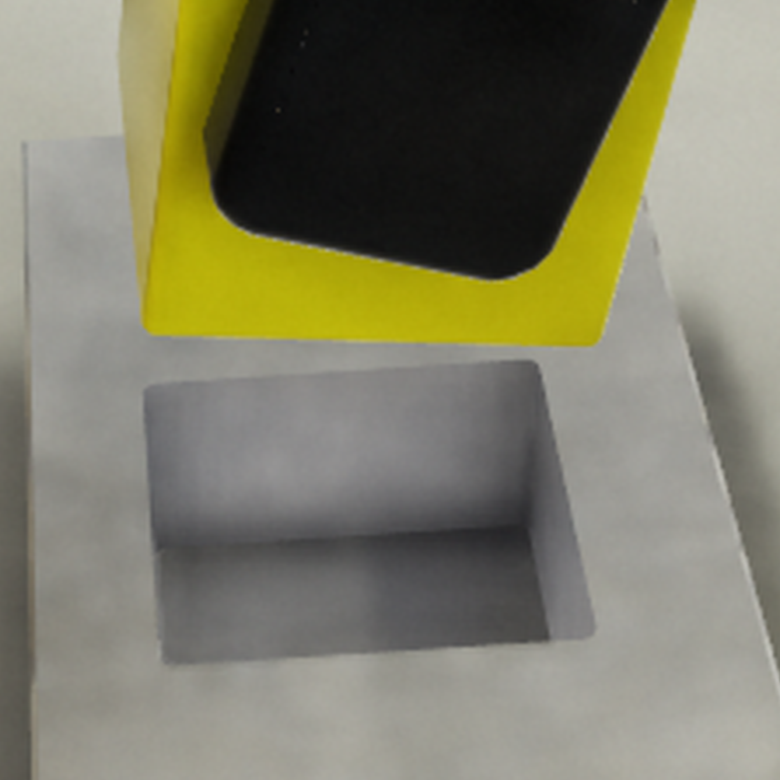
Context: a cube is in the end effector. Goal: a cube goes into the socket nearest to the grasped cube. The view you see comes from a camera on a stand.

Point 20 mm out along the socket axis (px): (358, 296)
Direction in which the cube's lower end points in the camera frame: [-0.09, 0.68, 0.73]
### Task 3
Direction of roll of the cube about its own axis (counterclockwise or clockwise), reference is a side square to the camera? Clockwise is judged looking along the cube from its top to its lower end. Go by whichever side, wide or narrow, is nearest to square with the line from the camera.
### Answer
Counterclockwise
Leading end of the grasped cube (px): (347, 199)
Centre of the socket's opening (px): (358, 504)
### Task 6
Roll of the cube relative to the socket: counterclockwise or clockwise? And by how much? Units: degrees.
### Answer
1 degree counterclockwise
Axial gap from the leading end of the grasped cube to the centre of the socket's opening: 2.98 cm
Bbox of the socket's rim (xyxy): [142, 358, 599, 667]
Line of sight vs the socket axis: 47 degrees
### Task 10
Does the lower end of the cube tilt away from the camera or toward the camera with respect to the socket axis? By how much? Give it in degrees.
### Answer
2 degrees away
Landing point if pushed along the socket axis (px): (347, 521)
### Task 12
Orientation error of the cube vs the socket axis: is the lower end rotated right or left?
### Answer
Left
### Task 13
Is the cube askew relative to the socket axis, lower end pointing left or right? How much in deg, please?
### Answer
8 degrees left
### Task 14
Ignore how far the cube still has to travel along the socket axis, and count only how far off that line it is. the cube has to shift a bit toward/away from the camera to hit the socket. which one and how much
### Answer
away, 1.9 mm
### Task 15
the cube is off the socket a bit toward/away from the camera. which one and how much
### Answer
toward, 1.9 mm
